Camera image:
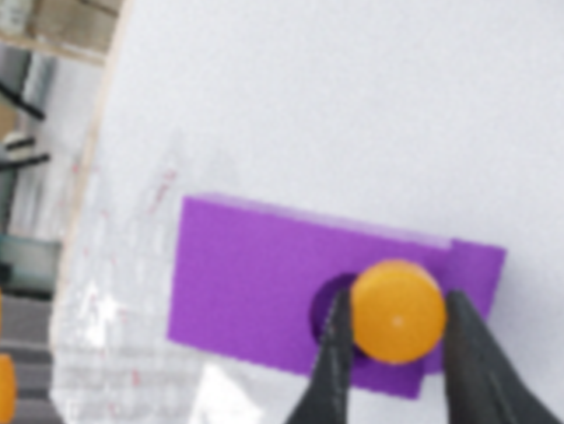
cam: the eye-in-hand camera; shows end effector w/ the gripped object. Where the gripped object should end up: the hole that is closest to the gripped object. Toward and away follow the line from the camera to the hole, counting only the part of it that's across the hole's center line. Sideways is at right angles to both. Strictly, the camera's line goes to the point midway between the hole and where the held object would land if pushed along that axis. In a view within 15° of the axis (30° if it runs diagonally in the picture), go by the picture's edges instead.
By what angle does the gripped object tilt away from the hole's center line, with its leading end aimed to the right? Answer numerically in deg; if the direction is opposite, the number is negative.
-10
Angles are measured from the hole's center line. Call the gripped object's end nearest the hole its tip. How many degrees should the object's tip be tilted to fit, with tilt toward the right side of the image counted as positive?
10°
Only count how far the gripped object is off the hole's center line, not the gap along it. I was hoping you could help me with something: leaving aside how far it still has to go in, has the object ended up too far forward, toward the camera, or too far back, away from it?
forward
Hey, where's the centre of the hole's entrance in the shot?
(357, 320)
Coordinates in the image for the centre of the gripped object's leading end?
(394, 304)
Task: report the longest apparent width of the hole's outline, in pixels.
100 px
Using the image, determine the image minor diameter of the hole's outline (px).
94 px
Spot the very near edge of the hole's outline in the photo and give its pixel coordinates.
(379, 277)
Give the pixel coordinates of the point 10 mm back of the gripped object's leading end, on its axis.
(397, 319)
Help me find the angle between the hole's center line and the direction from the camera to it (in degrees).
18°
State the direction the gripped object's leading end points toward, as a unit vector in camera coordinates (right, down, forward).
[0.01, -0.12, 0.99]
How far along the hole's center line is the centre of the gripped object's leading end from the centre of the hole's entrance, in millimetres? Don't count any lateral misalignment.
Can't tell exactly at this size: about 0 to 8 mm. A closer look would help.
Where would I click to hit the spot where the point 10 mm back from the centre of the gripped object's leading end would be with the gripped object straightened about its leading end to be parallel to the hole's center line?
(390, 315)
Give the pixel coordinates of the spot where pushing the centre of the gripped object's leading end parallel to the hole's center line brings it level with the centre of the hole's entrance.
(396, 300)
